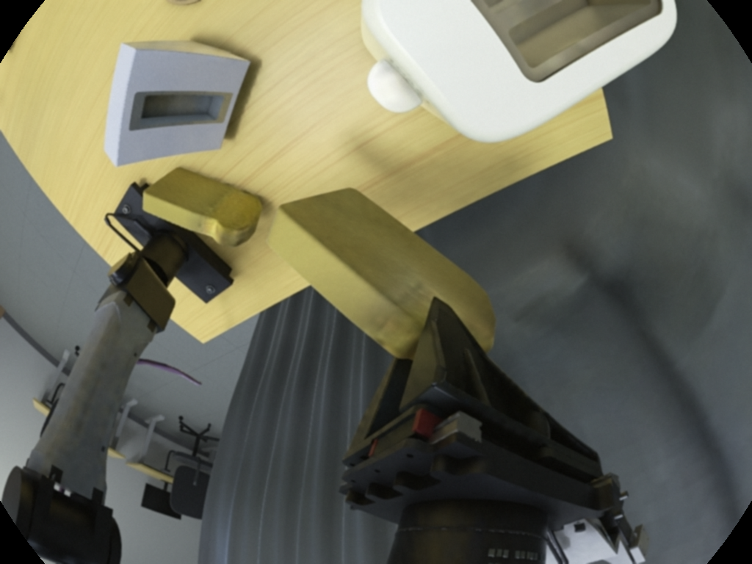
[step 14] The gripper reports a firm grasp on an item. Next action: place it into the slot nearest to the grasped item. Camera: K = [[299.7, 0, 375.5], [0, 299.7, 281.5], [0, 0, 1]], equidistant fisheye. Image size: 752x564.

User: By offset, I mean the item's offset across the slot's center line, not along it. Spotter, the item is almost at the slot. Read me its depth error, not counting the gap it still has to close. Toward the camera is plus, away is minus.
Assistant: -9 mm

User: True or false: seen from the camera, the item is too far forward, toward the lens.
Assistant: False

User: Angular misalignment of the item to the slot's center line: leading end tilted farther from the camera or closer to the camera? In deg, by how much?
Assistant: farther, 1°
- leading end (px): (312, 208)
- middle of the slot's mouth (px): (184, 108)
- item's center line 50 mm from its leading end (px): (371, 255)
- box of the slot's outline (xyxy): [139, 95, 224, 126]
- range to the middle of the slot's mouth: 30.0 cm
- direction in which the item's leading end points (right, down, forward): [-0.77, -0.63, 0.12]
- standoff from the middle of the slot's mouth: 166 mm
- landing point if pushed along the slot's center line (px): (186, 116)
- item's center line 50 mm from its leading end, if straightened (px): (372, 254)
